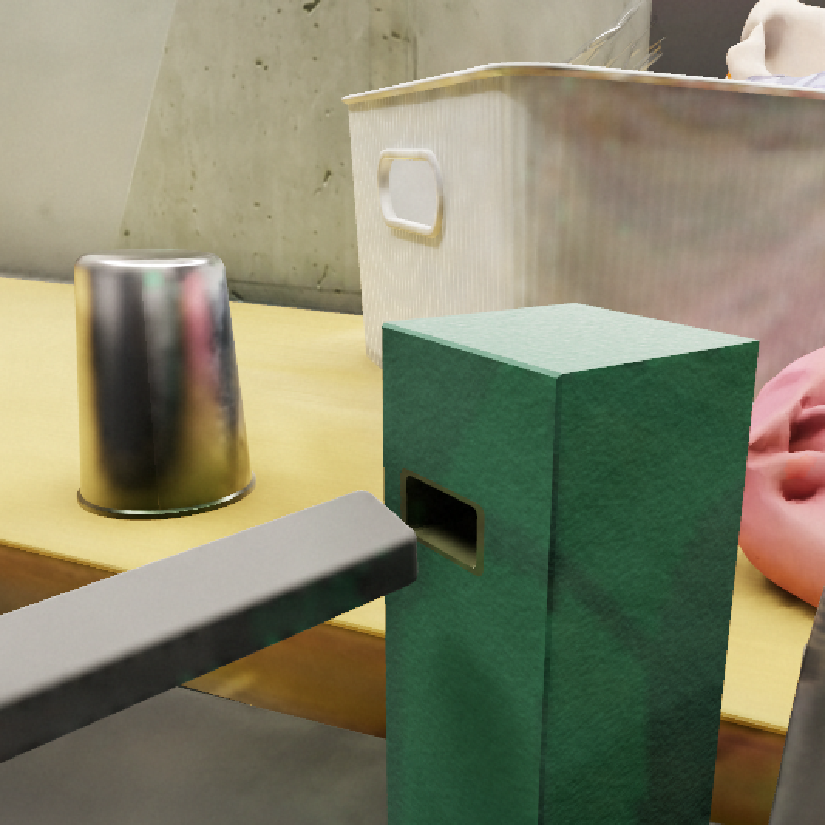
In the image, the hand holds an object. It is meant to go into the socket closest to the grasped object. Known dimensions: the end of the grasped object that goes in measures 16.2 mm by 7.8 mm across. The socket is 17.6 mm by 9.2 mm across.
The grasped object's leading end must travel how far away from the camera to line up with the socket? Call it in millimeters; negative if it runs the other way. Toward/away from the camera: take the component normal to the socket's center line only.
-1.6

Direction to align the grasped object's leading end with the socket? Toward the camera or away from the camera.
toward

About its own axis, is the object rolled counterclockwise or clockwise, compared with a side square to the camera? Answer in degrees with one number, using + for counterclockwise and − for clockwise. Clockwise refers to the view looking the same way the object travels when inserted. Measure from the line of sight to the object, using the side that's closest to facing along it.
-35

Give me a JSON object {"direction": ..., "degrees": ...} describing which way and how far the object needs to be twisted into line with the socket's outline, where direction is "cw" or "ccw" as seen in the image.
{"direction": "ccw", "degrees": 6}

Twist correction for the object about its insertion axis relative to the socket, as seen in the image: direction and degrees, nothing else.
counterclockwise 6°

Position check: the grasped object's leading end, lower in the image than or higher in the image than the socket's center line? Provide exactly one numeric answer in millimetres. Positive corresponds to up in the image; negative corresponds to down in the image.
0.3

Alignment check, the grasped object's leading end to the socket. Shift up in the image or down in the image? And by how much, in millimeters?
0.3 mm down

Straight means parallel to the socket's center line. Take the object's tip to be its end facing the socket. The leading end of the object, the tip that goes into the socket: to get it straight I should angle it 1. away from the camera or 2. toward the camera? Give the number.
1

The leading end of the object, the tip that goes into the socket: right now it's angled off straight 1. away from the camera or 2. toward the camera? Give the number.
2
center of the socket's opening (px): (440, 520)
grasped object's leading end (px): (395, 530)
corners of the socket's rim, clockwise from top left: (406, 473), (477, 509), (476, 570), (406, 530)
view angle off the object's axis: 64°
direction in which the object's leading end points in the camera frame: [0.75, -0.25, 0.61]
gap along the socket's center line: 6.6 mm
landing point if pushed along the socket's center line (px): (433, 519)
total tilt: 6°
